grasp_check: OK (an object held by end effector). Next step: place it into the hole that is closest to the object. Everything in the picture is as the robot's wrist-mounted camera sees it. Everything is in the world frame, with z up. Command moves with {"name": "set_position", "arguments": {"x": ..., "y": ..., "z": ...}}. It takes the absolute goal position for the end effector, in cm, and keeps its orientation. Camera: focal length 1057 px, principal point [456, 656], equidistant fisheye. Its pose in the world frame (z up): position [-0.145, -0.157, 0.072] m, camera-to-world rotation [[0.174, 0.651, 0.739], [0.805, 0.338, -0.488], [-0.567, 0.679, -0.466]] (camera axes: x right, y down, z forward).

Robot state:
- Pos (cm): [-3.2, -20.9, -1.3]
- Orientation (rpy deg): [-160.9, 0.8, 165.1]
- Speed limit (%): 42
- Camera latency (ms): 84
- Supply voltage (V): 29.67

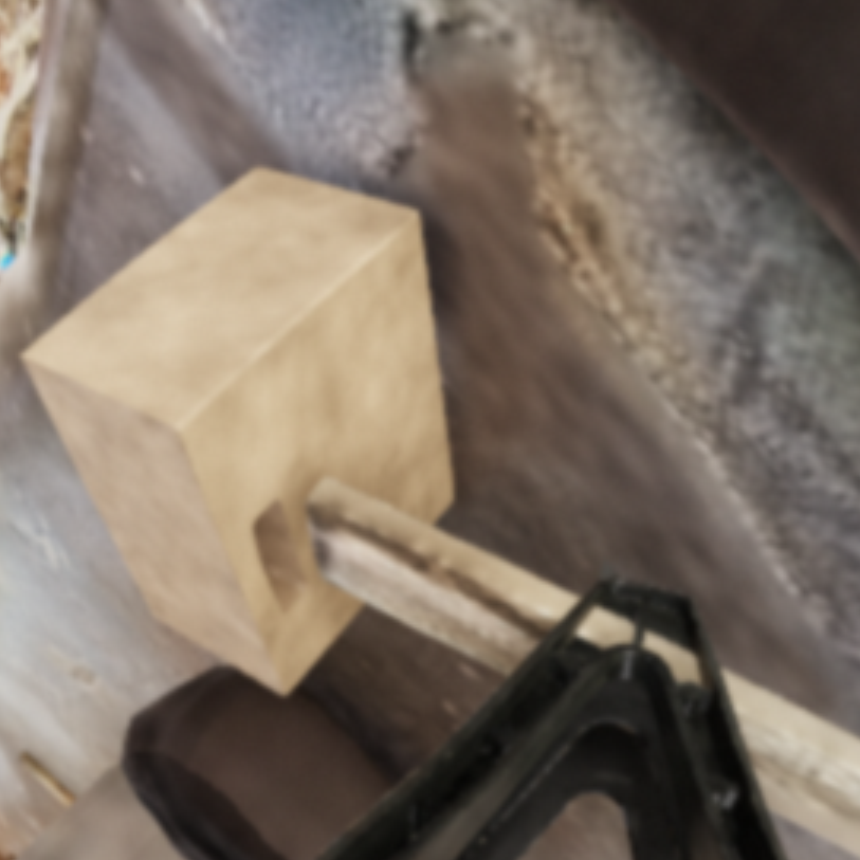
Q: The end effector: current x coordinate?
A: -3.2 cm
